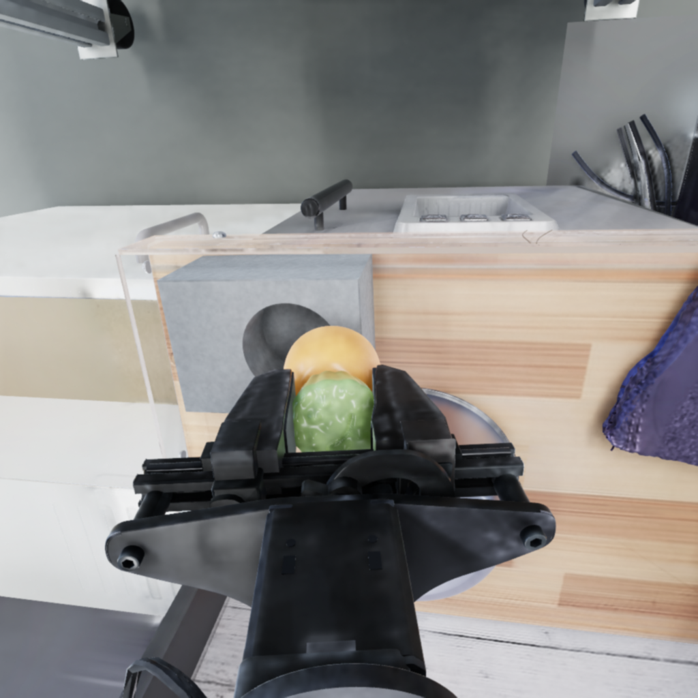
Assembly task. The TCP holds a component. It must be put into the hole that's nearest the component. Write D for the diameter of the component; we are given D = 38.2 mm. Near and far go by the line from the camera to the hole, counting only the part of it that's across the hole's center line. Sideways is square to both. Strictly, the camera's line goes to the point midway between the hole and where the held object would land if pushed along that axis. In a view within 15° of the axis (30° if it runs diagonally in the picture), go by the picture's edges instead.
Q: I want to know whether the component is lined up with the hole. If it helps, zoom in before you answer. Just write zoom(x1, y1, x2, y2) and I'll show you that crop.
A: zoom(150, 170, 510, 530)
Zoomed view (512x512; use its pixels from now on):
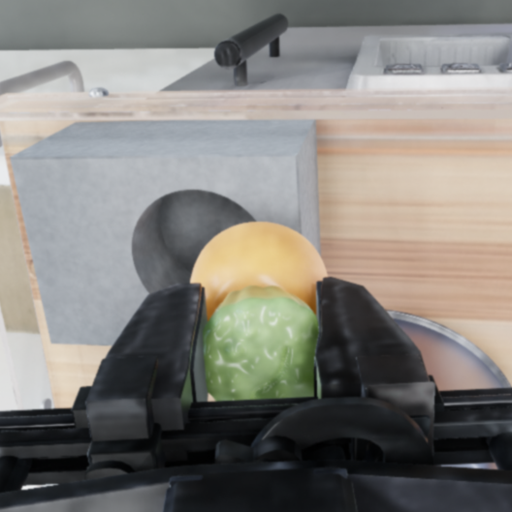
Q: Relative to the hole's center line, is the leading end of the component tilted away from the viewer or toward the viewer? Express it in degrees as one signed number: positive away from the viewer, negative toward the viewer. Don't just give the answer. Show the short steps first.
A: Leading end at (259, 282)
30 mm back along its center line: (260, 337)
If it were straight, that would be at (236, 337)
The difference has a component of 10.2 px toward the viewer
At about 3.54 px/mm, that's 10.2 / 3.54 = 2.9 mm
Its tail end leans asin(2.9 / 30) = 6° that way, so its leading end points away from the viewer
Final answer: 6
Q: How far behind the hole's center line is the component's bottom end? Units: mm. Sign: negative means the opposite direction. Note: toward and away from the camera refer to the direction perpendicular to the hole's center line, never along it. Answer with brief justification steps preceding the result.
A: Leading end at (259, 282), hole at (200, 258)
Gap along the axis ≈ 13.5 mm
Pushed straight in, it lands at (267, 262)
Its miss has a component of 27.8 px toward the viewer
Scale that way ≈ 2.96 px/mm
Offset = 27.8 / 2.96 = 9.4 mm
Final answer: -9.4
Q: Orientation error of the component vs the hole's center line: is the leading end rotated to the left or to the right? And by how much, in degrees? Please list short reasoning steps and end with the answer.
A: Leading end at (259, 282)
30 mm back along its center line: (260, 337)
If it were straight, that would be at (236, 337)
The difference has a component of 20.6 px to the right
At about 4.17 px/mm, that's 20.6 / 4.17 = 4.9 mm
Its tail end leans asin(4.9 / 30) = 9° that way, so its leading end points to the left
Final answer: Left, 9°
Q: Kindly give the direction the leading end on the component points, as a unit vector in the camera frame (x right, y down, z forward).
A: [-0.04, -0.40, 0.92]
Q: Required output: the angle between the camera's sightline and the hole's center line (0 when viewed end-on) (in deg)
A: 29°
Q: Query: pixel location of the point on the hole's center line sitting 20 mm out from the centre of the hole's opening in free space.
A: (180, 288)
